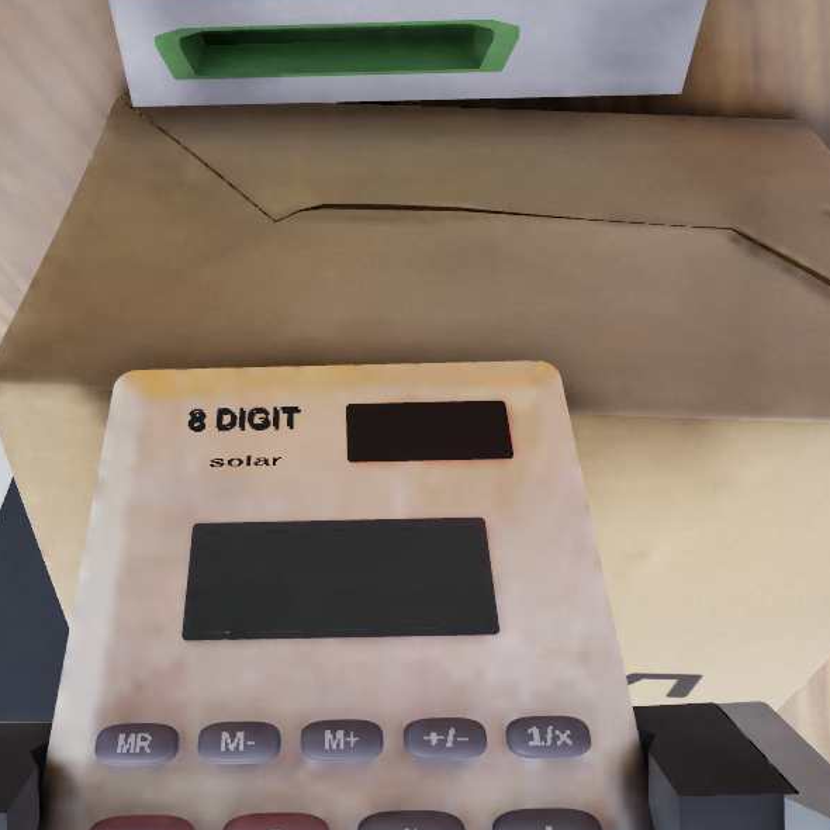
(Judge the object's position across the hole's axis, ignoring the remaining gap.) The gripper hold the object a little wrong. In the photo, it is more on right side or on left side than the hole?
Right side
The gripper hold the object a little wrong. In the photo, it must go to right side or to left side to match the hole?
Left side
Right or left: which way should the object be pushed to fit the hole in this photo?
It should be pushed to the left.
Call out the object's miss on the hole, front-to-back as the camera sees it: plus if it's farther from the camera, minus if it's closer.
+10 mm
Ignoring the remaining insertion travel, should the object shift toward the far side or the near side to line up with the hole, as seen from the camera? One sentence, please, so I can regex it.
It should shift toward the near side.
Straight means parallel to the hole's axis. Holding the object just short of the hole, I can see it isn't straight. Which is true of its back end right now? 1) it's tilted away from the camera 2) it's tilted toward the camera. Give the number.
1
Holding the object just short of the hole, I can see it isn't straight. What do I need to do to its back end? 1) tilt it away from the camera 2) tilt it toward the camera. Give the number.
2
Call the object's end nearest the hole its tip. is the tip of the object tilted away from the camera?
no
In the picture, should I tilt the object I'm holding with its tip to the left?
No
